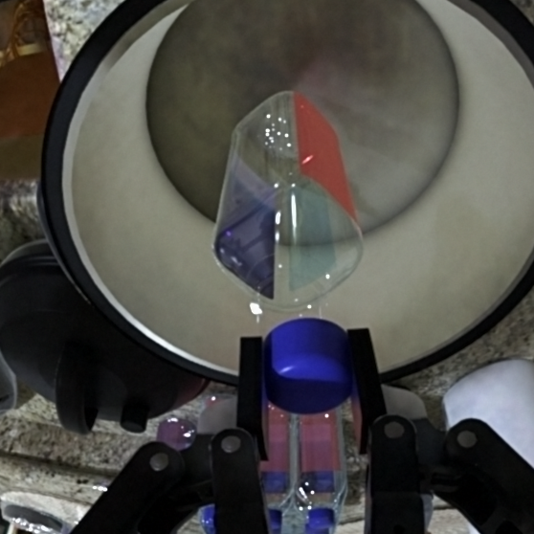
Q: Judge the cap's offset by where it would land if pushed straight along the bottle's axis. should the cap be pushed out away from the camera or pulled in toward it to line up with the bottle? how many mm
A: pushed out away from the camera, 7.7 mm

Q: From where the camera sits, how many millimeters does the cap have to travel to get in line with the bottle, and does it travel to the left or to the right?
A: 6.0 mm, to the left

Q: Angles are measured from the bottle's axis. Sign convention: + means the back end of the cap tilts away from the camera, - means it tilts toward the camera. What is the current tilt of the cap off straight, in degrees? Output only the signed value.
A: -6

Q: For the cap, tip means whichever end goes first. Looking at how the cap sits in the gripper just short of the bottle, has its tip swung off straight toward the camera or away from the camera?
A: Its tip has swung 6° away from the camera.

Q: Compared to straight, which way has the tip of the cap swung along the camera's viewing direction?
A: Away from the camera
